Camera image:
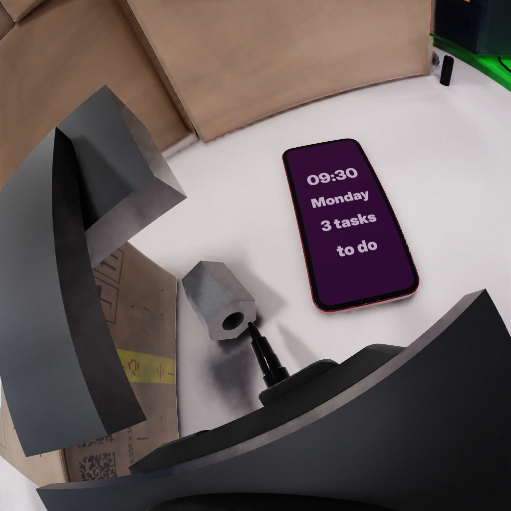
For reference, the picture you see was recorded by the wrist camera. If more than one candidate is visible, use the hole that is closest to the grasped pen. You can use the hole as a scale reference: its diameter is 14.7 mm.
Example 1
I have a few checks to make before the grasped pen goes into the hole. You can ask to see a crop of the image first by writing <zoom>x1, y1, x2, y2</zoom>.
<zoom>190, 270, 290, 370</zoom>
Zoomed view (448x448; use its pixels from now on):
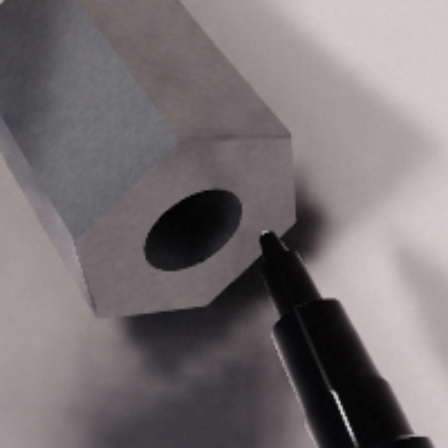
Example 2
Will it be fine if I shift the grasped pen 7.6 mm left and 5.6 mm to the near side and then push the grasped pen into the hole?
No. Tilt the grasped pen's rear end 11° right and 2° to the near side, pivoting on its leading end. Then make that move, and push it straight in.
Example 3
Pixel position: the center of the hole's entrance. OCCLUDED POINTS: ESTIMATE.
(193, 231)
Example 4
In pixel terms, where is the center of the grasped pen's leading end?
(264, 230)
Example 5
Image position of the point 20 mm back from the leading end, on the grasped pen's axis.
(322, 352)
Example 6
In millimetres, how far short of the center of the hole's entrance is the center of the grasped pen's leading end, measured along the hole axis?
2.9 mm
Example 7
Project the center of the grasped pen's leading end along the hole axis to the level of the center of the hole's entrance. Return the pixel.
(253, 216)
